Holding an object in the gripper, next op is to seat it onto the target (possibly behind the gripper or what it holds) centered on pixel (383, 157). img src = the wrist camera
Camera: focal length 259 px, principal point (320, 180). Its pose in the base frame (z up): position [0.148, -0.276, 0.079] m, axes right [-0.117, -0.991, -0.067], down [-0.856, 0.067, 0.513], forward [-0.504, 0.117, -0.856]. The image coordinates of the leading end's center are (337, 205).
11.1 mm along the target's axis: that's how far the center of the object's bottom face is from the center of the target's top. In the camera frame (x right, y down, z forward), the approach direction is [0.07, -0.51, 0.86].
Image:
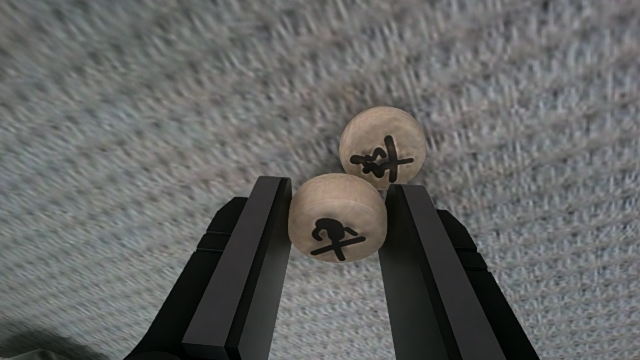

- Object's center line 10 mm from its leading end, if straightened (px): (336, 230)

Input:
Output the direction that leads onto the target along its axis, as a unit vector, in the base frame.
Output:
[0.00, 0.00, -1.00]

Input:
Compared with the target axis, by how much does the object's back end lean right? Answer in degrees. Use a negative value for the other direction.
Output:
-2

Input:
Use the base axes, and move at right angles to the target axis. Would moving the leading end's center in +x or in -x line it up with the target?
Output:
+x

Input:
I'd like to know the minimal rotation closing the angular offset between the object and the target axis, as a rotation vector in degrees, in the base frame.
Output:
[1, 10, 0]

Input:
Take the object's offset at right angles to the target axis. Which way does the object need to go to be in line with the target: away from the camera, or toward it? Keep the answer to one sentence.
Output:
It needs to go toward the camera.

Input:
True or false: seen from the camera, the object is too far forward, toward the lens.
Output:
False
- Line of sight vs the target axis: 27 deg
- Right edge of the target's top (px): (427, 151)
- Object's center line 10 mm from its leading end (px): (336, 235)
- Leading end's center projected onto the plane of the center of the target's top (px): (337, 183)

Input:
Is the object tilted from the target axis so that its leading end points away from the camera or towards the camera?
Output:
Towards
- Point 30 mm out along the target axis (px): (406, 228)
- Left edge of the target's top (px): (342, 163)
